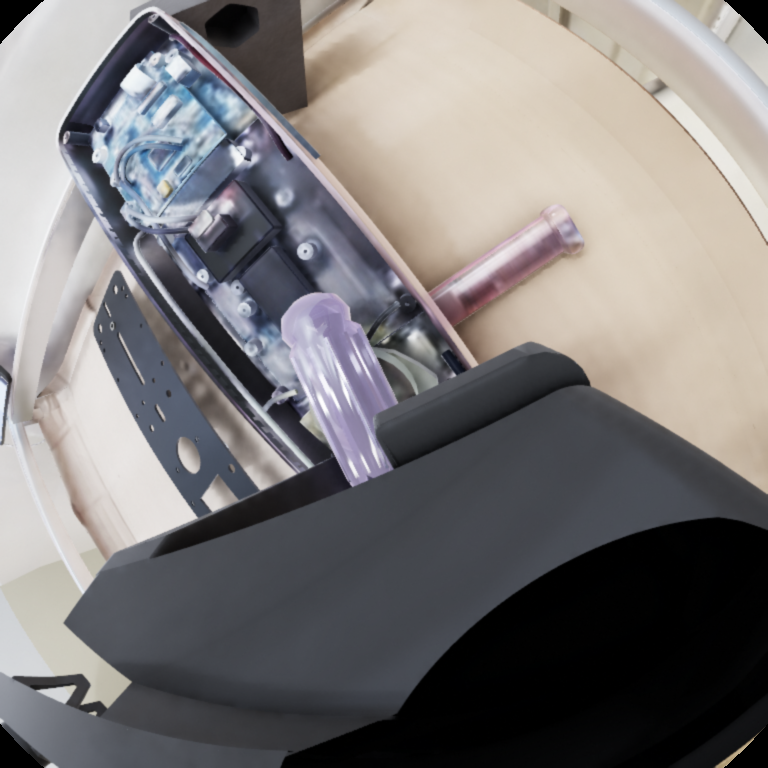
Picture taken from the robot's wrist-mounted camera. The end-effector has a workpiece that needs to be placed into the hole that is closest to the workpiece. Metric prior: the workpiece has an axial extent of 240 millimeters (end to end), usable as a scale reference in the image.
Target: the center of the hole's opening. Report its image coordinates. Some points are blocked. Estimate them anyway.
(232, 26)
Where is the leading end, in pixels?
(305, 301)
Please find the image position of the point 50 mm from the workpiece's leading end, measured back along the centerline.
(376, 450)
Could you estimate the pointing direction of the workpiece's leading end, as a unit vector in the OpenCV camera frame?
[-0.43, -0.90, 0.04]
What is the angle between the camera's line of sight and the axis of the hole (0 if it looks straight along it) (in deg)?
26.7°
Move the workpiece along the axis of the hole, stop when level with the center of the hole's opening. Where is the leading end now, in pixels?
(204, 49)
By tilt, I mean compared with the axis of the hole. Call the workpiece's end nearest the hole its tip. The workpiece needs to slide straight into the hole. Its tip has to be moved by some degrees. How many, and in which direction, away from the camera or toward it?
1.8 degrees, toward the camera.
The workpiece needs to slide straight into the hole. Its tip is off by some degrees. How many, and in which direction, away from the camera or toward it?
1.8 degrees, away from the camera.
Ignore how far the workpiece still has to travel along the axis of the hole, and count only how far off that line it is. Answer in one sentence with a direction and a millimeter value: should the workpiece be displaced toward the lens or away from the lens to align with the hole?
It should be displaced 6.7 mm toward the lens.
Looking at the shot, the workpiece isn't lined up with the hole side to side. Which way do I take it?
Right
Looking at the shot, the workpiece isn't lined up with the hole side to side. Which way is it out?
Left
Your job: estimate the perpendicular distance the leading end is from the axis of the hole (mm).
19.0 mm
